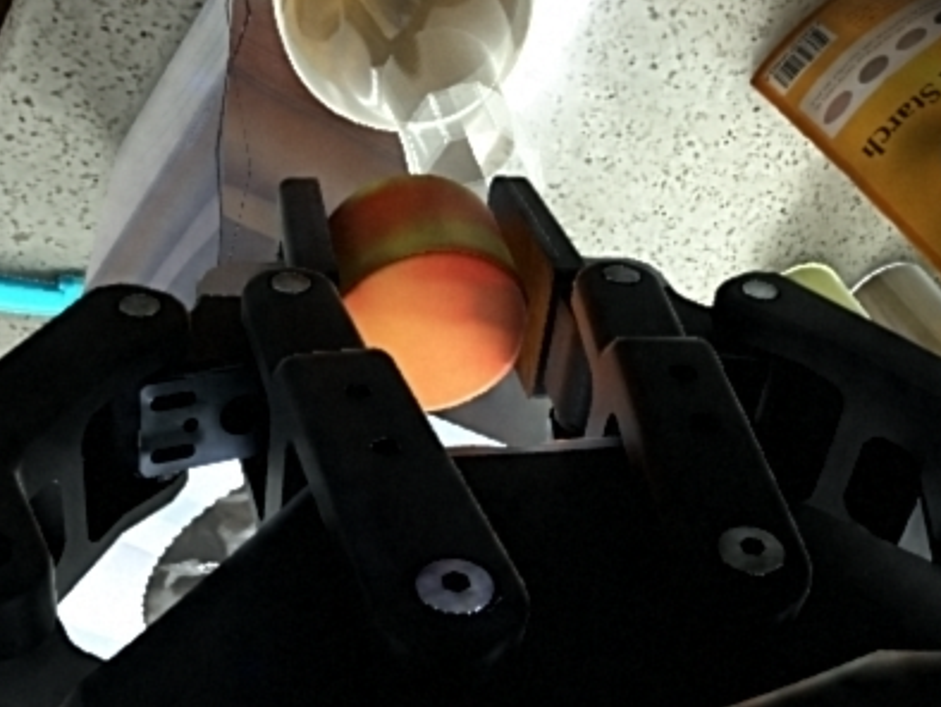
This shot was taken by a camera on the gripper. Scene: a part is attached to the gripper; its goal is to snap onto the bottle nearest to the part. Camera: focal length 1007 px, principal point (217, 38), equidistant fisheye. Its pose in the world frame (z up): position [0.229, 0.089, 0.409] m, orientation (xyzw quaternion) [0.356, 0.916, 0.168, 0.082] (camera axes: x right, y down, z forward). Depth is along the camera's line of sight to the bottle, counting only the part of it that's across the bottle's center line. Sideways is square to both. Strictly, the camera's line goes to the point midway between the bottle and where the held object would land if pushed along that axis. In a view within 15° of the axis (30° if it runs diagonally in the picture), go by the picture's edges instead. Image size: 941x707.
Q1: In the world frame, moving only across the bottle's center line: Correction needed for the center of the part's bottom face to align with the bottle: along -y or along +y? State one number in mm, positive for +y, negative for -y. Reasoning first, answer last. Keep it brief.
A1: Move right ≈ 15.9 mm, along [-0.93, 0.37, 0.00]
Move to the far side ≈ 6.9 mm, along [0.37, 0.93, 0.00]
y: 15.9 × 0.37 + 6.9 × 0.93 = 12.3 mm
So: 12.3
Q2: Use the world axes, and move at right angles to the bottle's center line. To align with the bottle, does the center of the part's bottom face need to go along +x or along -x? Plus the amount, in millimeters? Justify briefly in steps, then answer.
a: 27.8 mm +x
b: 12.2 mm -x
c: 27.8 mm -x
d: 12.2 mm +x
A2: Move right ≈ 15.9 mm, along [-0.93, 0.37, 0.00]
Move to the far side ≈ 6.9 mm, along [0.37, 0.93, 0.00]
x: 15.9 × -0.93 + 6.9 × 0.37 = -12.2 mm
So: b
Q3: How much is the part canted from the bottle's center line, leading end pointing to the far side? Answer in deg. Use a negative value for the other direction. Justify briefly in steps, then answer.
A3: Leading end at (406, 250)
20 mm back along its center line: (425, 326)
If it were straight, that would be at (424, 325)
The difference has a component of 2.1 px to the far side
At about 5.19 px/mm, that's 2.1 / 5.19 = 0.4 mm
Its back end leans asin(0.4 / 20) = 1° that way, so its leading end points to the near side
So: -1
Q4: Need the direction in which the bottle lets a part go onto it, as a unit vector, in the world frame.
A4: [0.00, 0.00, -1.00]
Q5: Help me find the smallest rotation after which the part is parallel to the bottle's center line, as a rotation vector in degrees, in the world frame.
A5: [1, 0, 0]
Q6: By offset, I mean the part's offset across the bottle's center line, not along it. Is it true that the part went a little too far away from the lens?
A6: No
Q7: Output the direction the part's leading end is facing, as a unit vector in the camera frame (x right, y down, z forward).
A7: [0.02, -0.38, 0.92]
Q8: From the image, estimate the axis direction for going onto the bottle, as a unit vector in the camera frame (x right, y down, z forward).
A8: [0.03, -0.37, 0.93]
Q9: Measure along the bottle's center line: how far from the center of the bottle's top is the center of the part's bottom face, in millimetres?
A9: 23.0 mm
